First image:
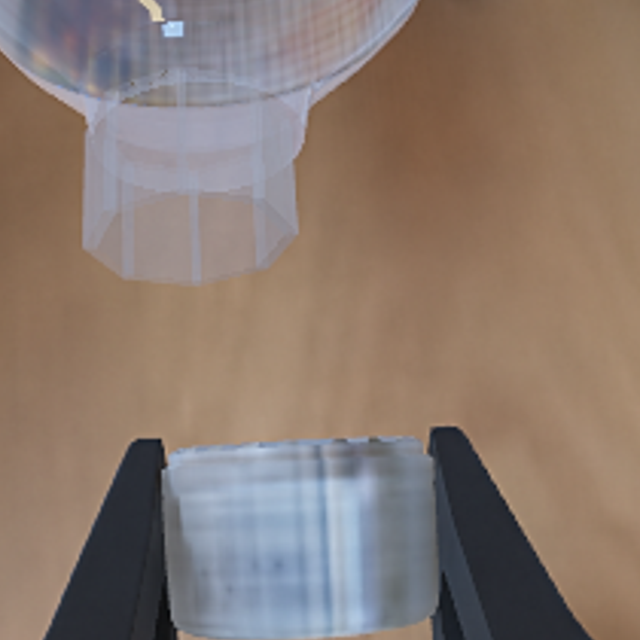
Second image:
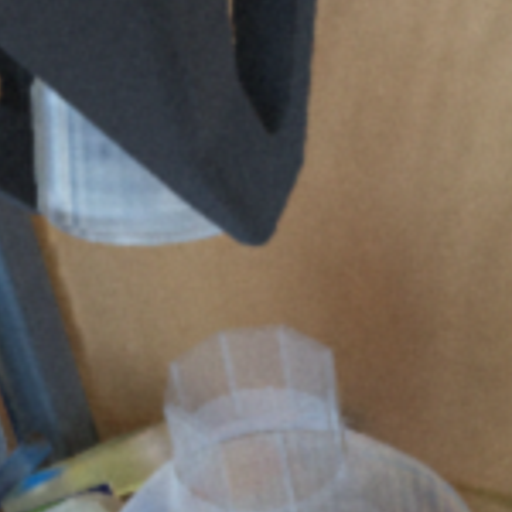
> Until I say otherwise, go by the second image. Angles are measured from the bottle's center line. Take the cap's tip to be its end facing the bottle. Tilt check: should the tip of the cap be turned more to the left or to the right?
right
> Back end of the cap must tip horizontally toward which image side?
Left
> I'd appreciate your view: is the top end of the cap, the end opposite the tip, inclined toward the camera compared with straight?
No
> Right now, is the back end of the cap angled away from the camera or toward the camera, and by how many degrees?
Away from the camera, 13 degrees
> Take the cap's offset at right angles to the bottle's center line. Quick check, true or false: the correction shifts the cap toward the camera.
True
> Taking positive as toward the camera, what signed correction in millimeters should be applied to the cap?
+7 mm
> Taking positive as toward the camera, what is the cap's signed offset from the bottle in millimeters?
-7 mm
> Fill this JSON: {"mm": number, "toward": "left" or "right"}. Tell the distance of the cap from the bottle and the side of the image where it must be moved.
{"mm": 8, "toward": "right"}
